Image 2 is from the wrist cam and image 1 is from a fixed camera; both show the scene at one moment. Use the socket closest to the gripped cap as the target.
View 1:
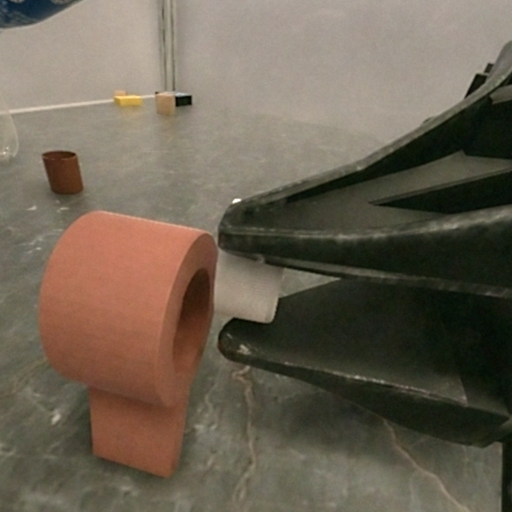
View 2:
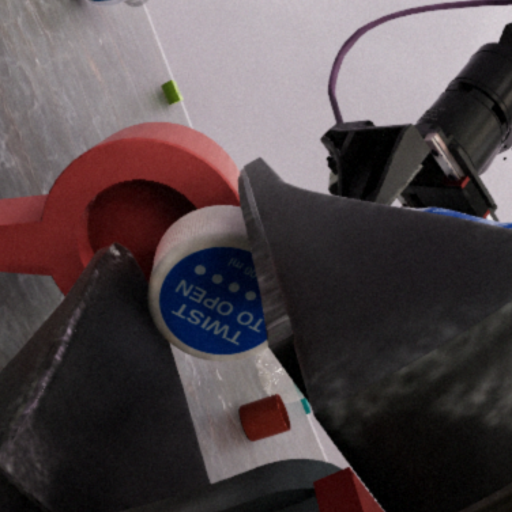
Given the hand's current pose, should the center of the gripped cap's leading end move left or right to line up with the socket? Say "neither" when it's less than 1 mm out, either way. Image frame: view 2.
left
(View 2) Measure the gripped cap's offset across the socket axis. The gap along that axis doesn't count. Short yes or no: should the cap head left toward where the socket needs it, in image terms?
Yes
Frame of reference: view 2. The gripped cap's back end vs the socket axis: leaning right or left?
right
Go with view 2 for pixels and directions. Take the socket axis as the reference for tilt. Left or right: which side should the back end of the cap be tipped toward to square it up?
Left
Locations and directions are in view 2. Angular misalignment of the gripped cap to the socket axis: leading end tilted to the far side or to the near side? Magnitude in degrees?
3° to the near side
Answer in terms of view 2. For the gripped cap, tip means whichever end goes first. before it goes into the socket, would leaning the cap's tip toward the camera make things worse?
yes
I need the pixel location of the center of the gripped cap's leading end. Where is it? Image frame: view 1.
(227, 259)
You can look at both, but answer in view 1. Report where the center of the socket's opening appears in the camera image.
(193, 322)
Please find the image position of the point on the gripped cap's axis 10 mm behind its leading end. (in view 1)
(262, 265)
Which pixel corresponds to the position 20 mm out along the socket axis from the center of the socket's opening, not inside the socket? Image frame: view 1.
(260, 338)
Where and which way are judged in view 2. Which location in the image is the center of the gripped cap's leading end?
(223, 269)
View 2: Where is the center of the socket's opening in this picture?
(142, 245)
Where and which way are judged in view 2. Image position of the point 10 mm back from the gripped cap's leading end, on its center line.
(223, 290)
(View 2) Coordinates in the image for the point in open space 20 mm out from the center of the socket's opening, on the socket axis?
(125, 279)
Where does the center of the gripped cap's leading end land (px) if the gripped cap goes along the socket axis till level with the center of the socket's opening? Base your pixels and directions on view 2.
(223, 259)
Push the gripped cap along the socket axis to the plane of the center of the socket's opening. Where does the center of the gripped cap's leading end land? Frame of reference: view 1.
(206, 255)
